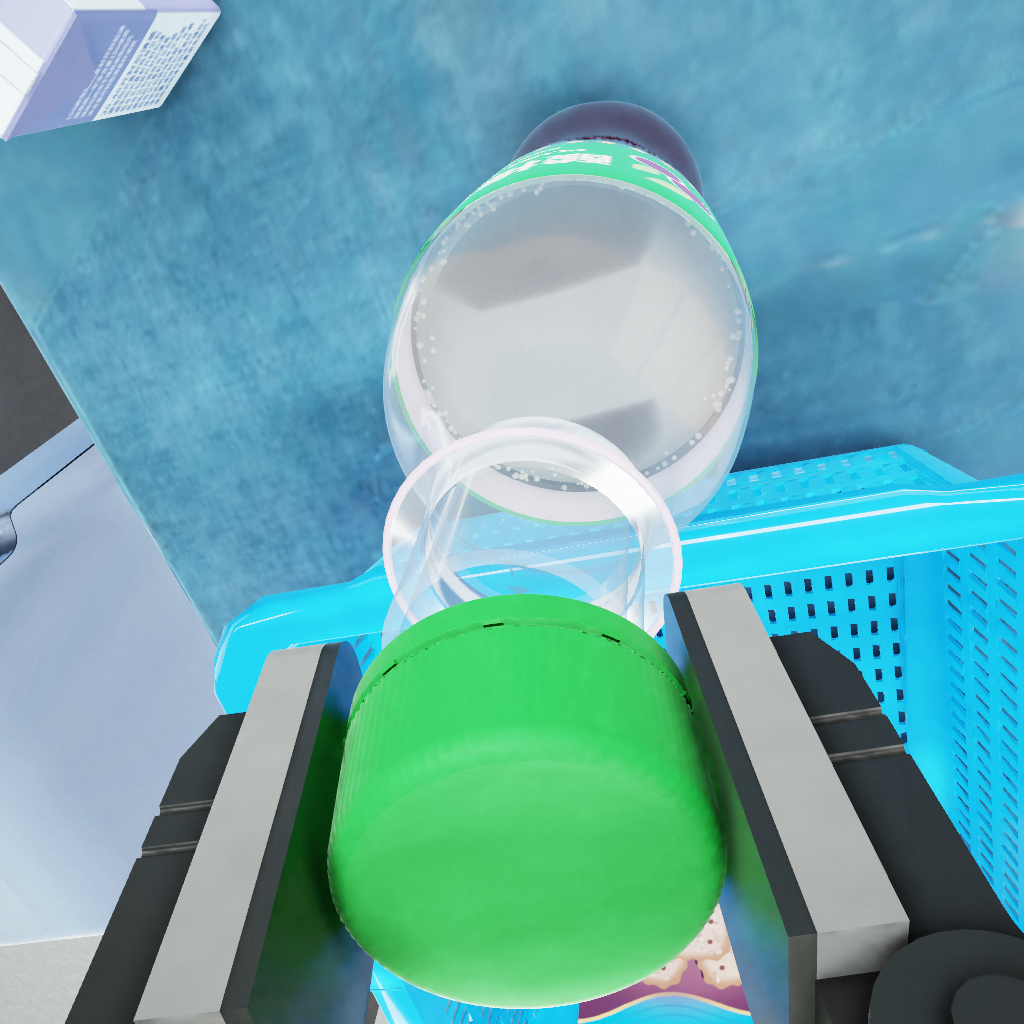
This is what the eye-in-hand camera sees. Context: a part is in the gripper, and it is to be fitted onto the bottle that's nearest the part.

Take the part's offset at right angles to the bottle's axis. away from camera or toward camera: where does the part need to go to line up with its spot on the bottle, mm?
toward camera, 2.8 mm
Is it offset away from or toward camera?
Away
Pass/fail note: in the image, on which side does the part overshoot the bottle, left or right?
Right
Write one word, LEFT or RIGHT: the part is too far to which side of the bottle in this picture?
RIGHT
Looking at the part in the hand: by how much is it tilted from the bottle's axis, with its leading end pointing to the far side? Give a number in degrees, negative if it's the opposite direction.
2
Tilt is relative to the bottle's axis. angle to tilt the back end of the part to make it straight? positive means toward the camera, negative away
-2°
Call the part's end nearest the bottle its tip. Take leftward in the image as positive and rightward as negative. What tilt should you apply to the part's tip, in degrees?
-8°
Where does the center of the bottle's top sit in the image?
(510, 660)
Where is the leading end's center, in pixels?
(521, 734)
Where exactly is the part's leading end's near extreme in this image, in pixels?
(547, 593)
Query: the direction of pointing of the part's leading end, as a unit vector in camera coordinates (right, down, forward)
[-0.02, -0.49, 0.87]
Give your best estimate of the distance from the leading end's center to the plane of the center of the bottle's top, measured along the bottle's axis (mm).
6.4 mm
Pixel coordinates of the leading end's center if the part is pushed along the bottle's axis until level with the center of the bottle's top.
(529, 687)
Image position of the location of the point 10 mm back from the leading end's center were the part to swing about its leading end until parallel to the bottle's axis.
(507, 822)
